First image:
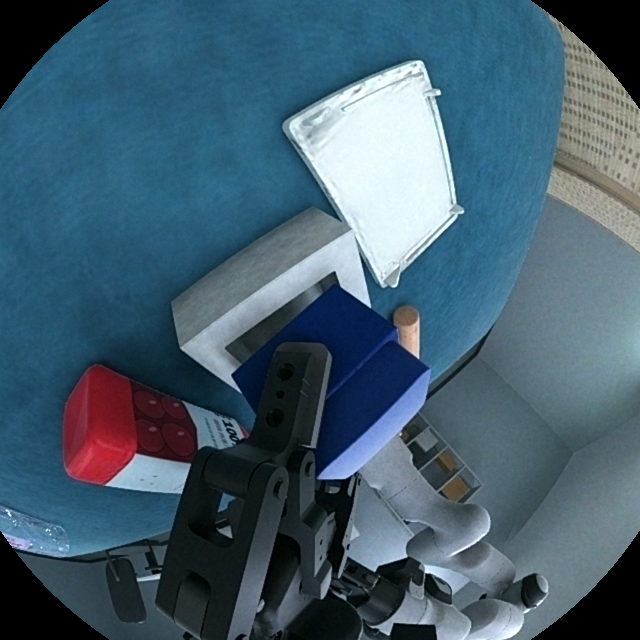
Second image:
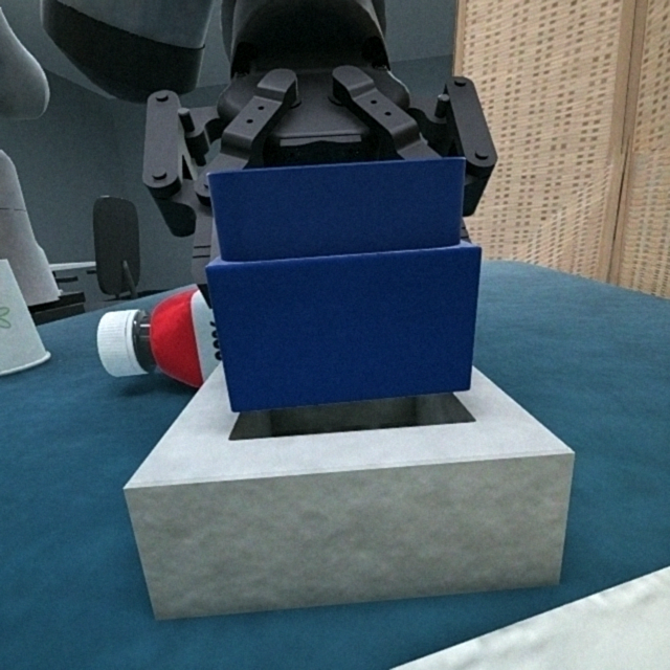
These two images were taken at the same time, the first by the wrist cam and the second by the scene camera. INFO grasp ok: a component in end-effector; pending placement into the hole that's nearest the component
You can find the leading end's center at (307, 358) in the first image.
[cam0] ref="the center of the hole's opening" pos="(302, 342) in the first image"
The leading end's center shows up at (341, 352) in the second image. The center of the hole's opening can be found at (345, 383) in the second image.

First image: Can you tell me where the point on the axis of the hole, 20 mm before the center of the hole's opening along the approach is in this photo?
(320, 367)
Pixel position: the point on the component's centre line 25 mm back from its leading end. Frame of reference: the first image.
(337, 389)
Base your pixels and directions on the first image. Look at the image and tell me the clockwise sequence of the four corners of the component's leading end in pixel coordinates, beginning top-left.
(229, 375), (335, 281), (359, 345), (287, 412)
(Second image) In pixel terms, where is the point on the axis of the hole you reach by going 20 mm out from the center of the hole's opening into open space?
(341, 326)
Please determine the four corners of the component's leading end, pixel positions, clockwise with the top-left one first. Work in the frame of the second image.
(258, 327), (408, 315), (472, 391), (230, 414)
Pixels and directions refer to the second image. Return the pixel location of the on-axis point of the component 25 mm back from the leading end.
(337, 280)
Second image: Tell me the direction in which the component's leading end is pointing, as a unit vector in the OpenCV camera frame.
[0.06, 0.93, 0.37]
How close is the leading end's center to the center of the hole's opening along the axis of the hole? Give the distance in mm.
10.1 mm
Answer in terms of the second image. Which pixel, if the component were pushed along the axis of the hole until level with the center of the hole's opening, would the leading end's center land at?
(343, 380)
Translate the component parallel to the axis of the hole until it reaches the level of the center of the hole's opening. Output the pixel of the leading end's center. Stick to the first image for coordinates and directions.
(298, 346)
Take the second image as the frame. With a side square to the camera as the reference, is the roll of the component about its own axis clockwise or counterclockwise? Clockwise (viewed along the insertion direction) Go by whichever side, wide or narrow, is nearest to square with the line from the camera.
counterclockwise
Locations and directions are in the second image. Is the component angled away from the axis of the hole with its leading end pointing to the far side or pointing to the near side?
far side
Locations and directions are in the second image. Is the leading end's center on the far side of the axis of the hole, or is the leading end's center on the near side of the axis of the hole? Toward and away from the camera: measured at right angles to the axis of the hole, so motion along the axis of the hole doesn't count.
far side
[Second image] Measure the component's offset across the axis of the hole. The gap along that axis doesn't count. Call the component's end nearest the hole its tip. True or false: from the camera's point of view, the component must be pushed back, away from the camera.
False
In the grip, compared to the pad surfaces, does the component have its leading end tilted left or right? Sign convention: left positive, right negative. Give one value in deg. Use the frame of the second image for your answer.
0
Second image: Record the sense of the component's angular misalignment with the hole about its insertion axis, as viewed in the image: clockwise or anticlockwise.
anticlockwise
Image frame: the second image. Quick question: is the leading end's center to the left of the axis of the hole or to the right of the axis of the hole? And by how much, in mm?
0.5 mm left
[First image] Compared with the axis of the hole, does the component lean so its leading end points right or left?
left
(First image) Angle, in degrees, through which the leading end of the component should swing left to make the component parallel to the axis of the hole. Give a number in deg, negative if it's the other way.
-7
